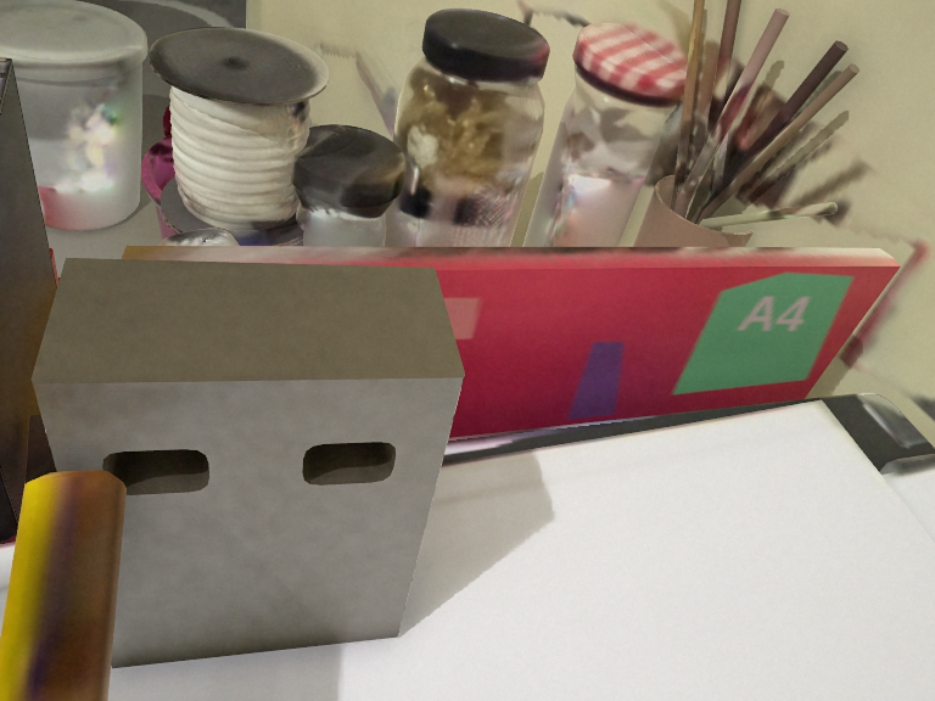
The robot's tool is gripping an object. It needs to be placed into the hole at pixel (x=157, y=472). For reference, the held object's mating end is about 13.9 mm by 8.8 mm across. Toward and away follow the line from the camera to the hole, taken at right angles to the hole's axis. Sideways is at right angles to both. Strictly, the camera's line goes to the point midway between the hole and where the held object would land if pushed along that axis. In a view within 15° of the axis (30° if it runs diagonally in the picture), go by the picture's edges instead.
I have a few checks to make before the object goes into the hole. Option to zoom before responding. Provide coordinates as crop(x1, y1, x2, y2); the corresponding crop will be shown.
crop(0, 251, 450, 701)
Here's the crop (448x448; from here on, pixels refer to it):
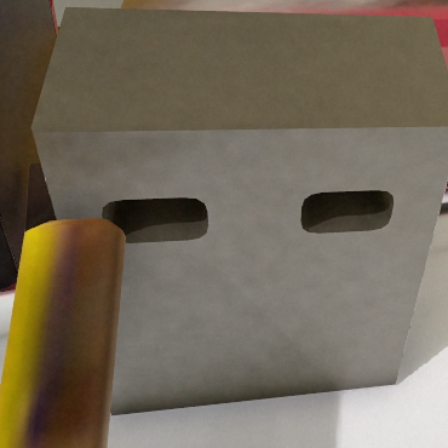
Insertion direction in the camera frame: [-0.20, -0.68, 0.70]
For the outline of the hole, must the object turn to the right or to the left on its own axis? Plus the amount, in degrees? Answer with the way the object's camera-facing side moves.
Right, 2.6 degrees
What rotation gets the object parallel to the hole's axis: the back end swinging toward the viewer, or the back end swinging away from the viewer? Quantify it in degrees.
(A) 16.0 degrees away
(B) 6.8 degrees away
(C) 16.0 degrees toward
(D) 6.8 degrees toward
C
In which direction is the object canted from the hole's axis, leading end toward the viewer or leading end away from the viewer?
Toward
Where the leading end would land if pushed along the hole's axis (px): (84, 192)
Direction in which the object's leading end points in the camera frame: [-0.14, -0.86, 0.49]
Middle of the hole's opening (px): (156, 220)
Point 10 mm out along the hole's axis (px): (151, 268)
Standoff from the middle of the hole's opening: 6.7 mm
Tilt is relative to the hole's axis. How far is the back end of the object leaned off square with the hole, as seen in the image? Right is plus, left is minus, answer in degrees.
2.7°
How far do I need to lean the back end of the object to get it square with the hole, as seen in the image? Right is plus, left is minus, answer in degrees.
-2.7°
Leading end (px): (78, 224)
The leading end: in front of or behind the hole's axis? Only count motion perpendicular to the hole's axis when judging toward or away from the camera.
In front
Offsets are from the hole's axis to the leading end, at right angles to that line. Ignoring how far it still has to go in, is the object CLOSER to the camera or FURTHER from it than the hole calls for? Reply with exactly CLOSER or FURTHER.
CLOSER
